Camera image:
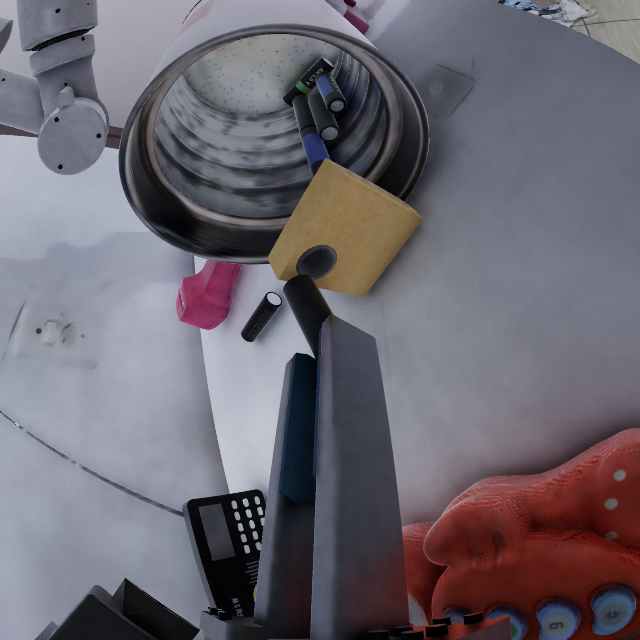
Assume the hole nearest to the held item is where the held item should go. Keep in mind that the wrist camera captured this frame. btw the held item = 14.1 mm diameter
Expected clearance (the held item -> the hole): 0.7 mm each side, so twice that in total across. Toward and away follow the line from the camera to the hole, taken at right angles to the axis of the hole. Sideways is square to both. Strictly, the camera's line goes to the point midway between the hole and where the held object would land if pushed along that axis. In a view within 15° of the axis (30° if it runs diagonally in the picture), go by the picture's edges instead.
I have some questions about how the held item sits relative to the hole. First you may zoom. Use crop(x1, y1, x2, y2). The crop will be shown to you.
crop(220, 240, 360, 380)
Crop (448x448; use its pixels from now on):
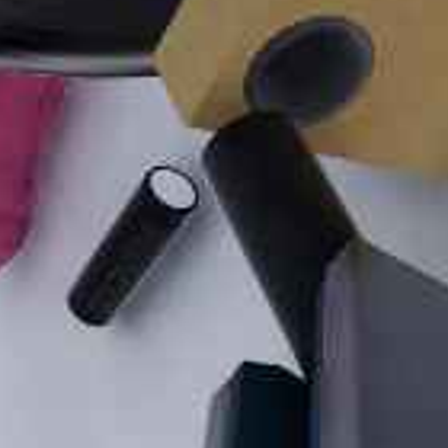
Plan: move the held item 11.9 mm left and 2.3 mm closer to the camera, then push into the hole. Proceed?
Not yet. That move goes the wrong way. Tilt the held item's back end 9° closer to the camera, pivoting on its leading end. Shift the held item 11.9 mm right and 2.3 mm closer to the camera. Then slide it straight in.
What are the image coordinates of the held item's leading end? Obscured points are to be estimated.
x=244, y=138
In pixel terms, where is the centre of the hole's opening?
x=310, y=74
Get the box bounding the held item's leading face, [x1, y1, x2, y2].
[197, 101, 290, 172]
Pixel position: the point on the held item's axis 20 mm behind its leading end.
x=307, y=255
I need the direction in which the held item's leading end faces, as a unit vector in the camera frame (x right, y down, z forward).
[-0.42, -0.78, 0.46]
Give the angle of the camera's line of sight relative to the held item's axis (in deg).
54°
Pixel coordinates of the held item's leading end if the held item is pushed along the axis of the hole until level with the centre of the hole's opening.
x=239, y=129
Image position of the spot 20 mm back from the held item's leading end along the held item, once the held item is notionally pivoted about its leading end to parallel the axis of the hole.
x=299, y=244
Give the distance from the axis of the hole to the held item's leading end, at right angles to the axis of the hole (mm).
12.1 mm
